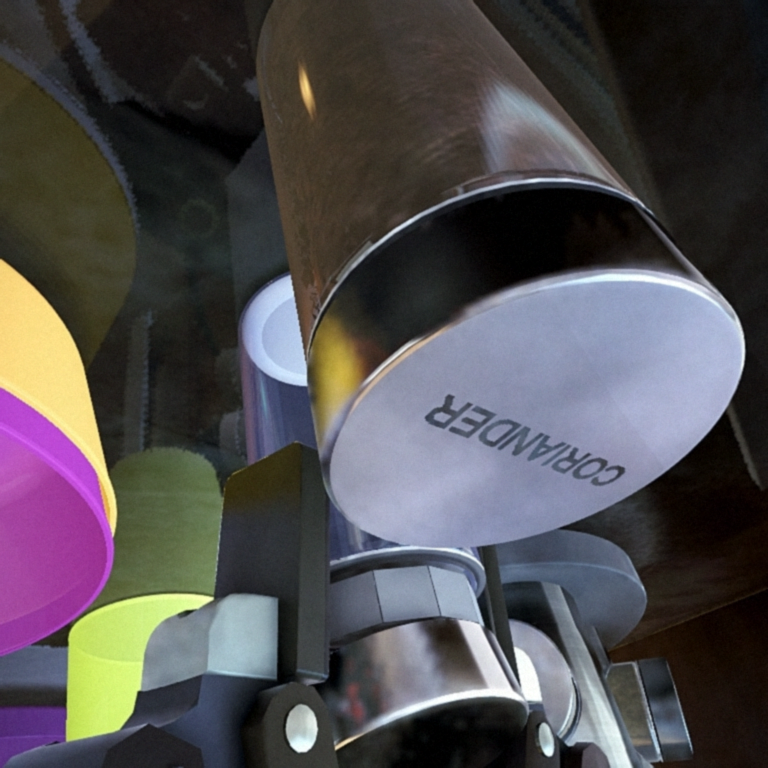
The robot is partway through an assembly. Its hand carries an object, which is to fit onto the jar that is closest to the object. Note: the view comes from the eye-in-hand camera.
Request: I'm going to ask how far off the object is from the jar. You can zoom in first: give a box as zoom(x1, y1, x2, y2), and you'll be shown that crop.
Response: zoom(110, 318, 560, 768)
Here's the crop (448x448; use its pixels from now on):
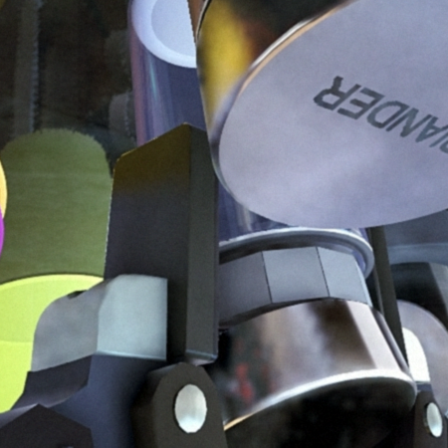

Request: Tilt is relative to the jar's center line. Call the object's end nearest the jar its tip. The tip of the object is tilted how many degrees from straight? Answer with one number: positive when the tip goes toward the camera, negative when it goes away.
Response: -7°

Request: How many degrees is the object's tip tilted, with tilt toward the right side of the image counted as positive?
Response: -8°

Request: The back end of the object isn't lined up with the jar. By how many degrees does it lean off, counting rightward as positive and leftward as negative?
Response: +8°

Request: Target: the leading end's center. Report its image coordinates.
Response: (272, 372)

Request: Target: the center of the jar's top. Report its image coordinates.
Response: (275, 342)

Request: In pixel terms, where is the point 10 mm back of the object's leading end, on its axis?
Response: (291, 431)

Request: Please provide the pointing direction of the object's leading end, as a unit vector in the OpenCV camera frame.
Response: [-0.32, -0.62, 0.71]

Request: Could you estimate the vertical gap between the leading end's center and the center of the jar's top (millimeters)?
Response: 4.7

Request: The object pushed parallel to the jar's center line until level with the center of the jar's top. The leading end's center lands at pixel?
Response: (266, 345)

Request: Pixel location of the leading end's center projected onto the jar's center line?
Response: (281, 369)

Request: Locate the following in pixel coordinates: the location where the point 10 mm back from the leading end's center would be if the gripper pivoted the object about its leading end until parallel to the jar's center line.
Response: (284, 436)
